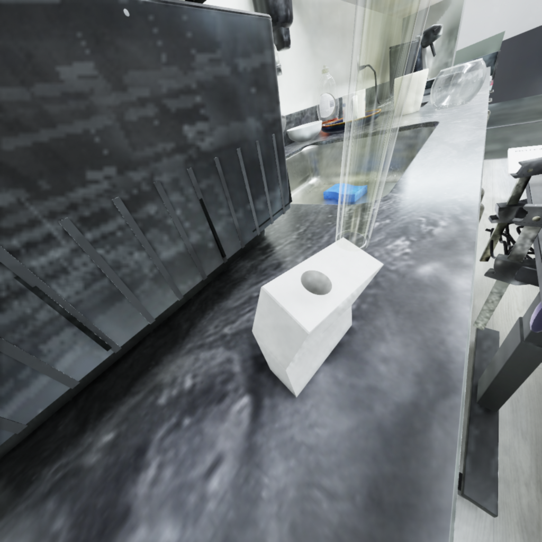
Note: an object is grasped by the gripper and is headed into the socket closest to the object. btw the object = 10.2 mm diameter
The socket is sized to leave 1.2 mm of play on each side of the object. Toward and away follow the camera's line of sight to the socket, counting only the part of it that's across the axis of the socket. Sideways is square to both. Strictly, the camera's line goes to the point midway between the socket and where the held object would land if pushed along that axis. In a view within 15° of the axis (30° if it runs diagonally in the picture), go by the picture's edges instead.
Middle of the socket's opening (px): (316, 282)
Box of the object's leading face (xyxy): [334, 230, 370, 252]
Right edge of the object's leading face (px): (369, 244)
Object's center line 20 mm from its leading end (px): (362, 176)
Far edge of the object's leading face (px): (356, 230)
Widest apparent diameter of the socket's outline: 33 px
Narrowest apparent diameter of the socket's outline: 23 px
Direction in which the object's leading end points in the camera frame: [0.16, 0.66, 0.74]
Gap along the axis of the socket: 22.5 mm
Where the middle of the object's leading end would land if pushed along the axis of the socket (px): (326, 285)
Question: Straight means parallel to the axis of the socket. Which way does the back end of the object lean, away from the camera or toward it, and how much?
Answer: Toward the camera, 11 degrees.
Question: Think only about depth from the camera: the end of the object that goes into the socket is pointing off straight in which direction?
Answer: Away from the camera
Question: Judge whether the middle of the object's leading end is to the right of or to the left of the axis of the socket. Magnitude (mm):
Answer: Right, 4.0 mm
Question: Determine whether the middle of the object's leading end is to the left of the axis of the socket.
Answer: No
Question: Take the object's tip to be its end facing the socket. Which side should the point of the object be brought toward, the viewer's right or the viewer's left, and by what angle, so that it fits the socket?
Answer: The viewer's left, 15°
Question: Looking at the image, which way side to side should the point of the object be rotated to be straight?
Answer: Left
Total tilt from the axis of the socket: 19 deg
